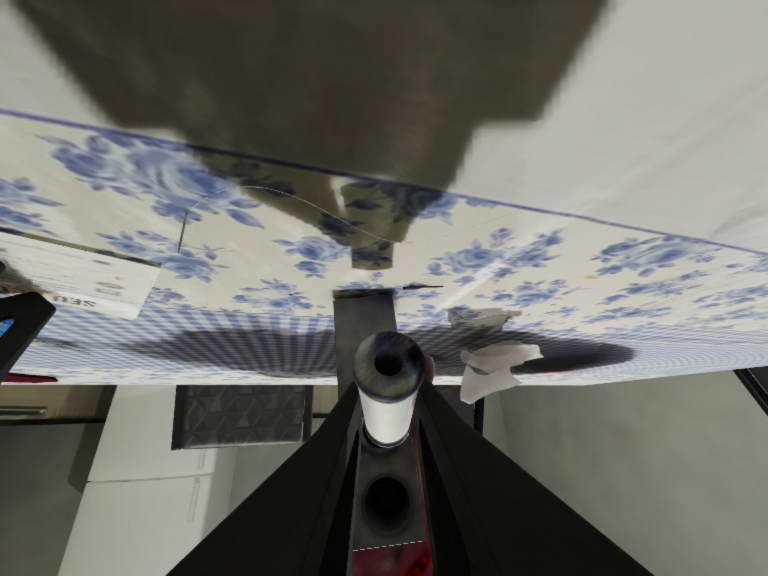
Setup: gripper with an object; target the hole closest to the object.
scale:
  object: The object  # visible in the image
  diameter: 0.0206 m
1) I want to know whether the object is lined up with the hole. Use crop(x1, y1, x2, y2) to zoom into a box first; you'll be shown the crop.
crop(320, 330, 510, 520)
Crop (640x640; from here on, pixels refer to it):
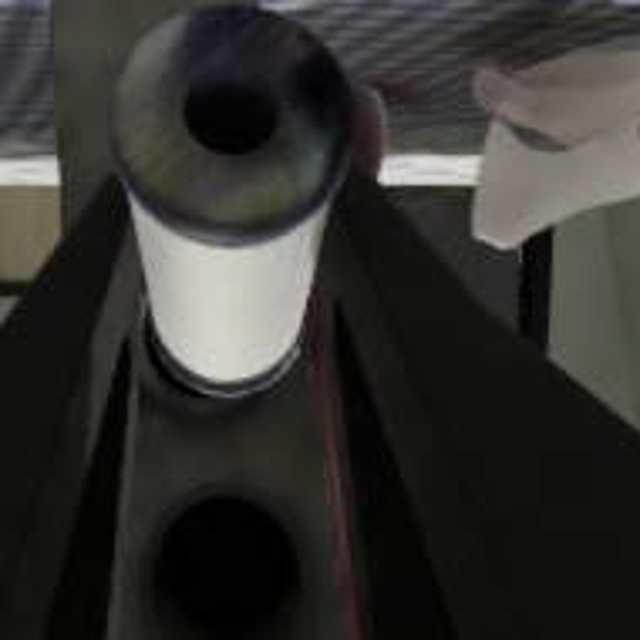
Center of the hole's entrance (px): [200, 334]
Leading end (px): [227, 307]
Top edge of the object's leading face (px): [227, 226]
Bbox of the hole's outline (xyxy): [131, 259, 270, 412]
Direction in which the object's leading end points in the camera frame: [0.00, 0.63, 0.78]
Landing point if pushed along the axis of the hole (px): [230, 302]
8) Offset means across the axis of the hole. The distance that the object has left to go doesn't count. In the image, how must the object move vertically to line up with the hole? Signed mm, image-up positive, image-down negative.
-5 mm
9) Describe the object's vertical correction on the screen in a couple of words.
Move it down
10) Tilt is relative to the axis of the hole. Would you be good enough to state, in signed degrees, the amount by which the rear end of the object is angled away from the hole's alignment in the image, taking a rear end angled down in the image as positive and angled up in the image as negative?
-16°
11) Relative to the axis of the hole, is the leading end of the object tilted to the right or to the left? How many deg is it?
Left, 1 degree
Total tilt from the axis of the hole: 16 degrees
